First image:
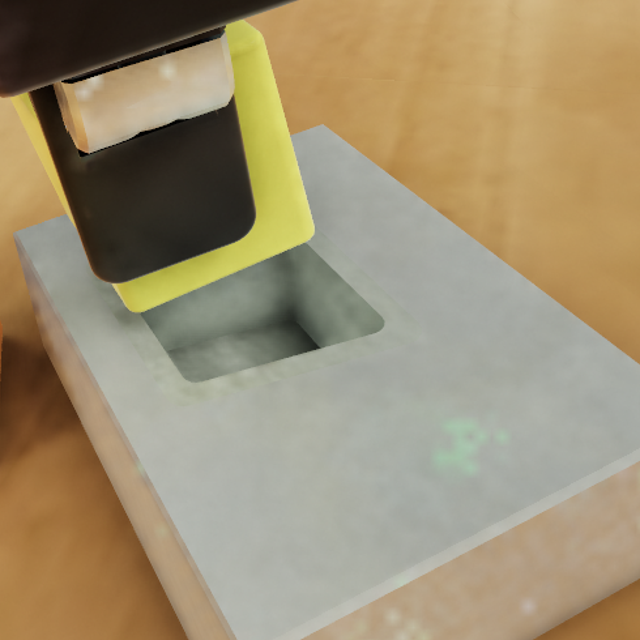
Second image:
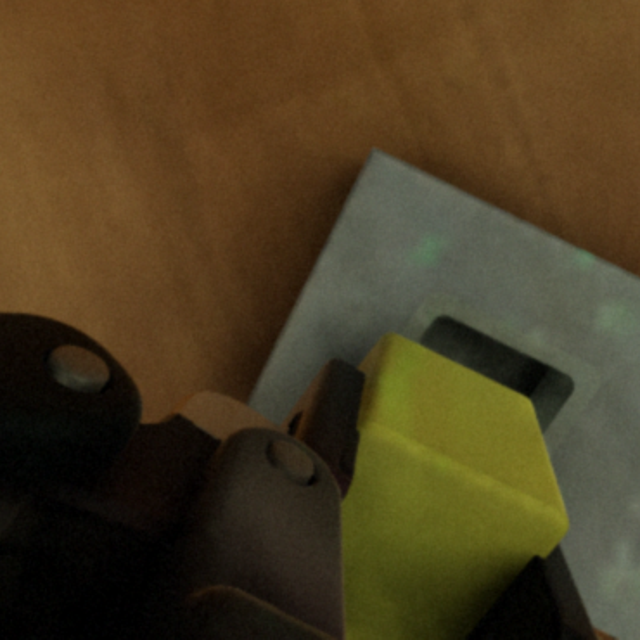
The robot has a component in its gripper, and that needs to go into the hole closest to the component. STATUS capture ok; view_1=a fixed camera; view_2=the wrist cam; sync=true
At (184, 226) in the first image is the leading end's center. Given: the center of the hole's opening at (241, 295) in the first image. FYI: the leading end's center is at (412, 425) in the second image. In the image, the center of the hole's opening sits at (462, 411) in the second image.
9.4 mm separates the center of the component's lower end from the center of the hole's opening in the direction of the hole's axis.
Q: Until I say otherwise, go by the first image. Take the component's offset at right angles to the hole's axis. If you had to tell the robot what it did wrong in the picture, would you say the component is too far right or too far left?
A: I'd say it's too far left.

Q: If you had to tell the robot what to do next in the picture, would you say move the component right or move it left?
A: I'd say move it right.

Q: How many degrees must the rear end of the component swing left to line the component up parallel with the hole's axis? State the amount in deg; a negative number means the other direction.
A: -9

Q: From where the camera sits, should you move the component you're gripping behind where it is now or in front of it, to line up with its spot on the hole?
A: In front

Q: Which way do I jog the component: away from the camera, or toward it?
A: toward

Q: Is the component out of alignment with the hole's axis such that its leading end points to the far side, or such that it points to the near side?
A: far side
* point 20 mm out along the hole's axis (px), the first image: (228, 184)
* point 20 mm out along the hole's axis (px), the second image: (473, 444)
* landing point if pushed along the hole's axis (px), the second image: (411, 411)
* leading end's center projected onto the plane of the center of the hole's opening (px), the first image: (191, 274)
